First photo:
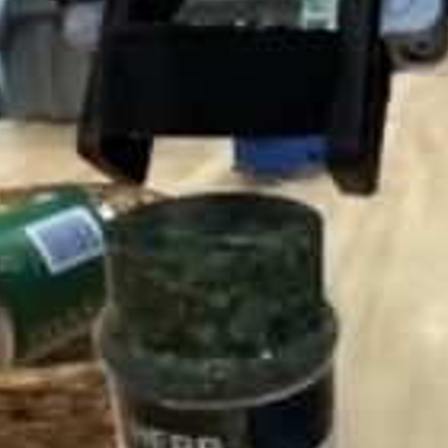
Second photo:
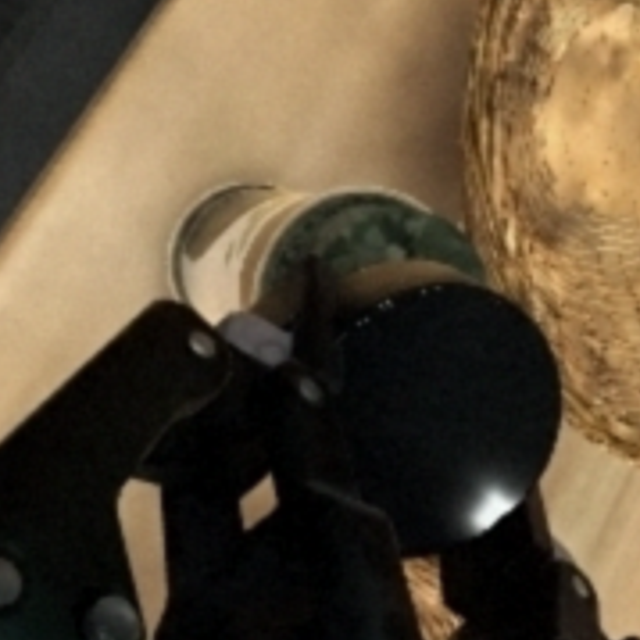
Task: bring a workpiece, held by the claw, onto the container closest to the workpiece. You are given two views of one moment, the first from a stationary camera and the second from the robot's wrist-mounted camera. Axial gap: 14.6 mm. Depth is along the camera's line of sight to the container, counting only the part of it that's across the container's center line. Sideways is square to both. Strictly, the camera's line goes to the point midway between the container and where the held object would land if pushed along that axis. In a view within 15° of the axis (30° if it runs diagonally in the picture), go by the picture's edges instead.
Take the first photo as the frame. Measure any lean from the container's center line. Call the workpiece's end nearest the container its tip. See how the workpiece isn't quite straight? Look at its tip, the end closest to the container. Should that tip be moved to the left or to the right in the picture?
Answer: Right
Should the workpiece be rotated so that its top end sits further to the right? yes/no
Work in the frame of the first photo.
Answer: no
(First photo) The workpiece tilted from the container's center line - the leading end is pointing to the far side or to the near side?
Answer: near side
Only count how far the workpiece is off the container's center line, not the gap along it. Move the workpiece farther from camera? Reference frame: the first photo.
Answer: No
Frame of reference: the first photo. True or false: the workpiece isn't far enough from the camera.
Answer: False
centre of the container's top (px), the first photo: [212, 223]
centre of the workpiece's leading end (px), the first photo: [223, 129]
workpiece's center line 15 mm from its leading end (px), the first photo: [224, 54]
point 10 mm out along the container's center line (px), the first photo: [209, 171]
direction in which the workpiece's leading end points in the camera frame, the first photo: [-0.01, 0.98, 0.22]
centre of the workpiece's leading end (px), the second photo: [400, 388]
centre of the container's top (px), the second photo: [402, 308]
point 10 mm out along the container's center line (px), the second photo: [422, 315]
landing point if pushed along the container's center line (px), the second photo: [371, 373]
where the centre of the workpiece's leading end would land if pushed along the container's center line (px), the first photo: [227, 200]
